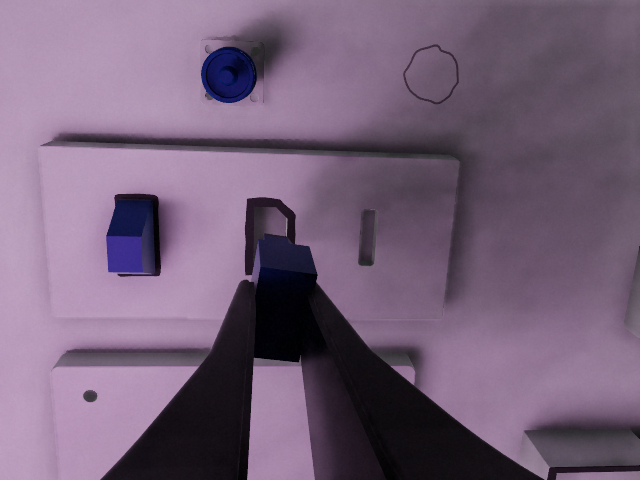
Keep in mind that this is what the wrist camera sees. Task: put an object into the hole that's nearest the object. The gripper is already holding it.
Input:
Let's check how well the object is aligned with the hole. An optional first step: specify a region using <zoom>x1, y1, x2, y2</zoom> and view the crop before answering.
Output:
<zoom>200, 170, 360, 330</zoom>
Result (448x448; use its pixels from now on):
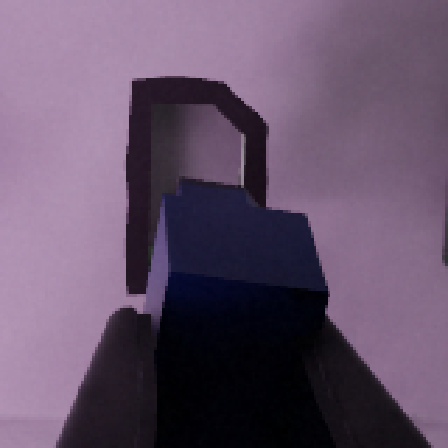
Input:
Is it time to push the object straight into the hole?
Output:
Not yet. Swing the object's rear end 4.2° toward the viewer, pivoting on its leading end. Then slide it straight in.
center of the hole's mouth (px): (197, 189)
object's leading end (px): (207, 269)
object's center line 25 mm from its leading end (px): (223, 400)
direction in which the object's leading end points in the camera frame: [-0.12, -0.35, 0.93]
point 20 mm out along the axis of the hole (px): (200, 252)
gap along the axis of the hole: 25 mm
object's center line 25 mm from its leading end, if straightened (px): (214, 379)
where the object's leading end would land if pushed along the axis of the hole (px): (202, 190)
